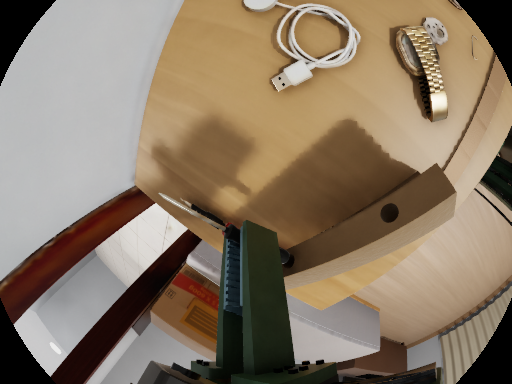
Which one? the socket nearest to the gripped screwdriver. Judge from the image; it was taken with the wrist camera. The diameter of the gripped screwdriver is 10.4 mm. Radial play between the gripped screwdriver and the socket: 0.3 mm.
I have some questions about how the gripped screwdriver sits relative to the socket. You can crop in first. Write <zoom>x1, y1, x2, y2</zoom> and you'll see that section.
<zoom>230, 200, 330, 300</zoom>
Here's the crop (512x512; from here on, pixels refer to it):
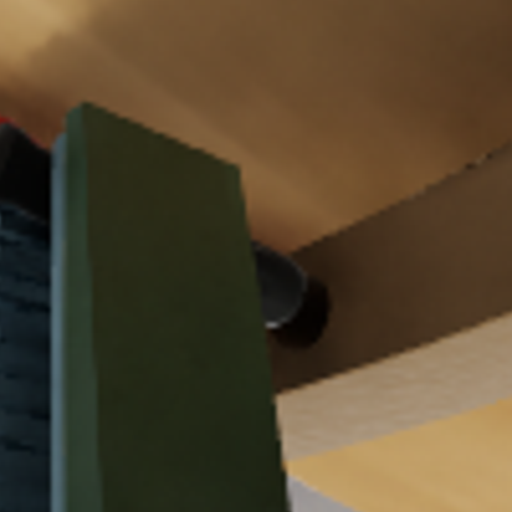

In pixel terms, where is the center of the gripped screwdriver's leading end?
[285, 296]

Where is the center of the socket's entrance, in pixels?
[299, 313]

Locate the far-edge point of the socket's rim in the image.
[273, 305]

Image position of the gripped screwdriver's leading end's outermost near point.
[308, 302]

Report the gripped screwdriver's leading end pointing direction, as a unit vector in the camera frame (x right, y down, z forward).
[0.78, 0.49, 0.40]

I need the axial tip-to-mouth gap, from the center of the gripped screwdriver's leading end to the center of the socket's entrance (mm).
3 mm

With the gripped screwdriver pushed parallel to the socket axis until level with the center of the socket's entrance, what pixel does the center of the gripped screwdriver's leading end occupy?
[301, 300]

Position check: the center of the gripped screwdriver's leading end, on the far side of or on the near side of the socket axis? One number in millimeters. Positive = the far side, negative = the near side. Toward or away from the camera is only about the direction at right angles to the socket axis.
0

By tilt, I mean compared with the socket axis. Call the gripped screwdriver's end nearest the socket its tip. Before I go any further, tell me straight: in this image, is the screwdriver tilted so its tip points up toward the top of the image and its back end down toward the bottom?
No

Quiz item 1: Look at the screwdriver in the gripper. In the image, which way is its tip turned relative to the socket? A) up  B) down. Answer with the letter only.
B

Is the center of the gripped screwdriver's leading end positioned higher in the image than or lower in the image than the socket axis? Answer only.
Higher

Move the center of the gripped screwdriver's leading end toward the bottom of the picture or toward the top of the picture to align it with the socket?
Down

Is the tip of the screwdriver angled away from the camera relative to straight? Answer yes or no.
no

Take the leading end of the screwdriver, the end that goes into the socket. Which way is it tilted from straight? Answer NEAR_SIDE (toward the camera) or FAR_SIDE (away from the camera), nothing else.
NEAR_SIDE

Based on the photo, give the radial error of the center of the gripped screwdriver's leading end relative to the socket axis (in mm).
2 mm
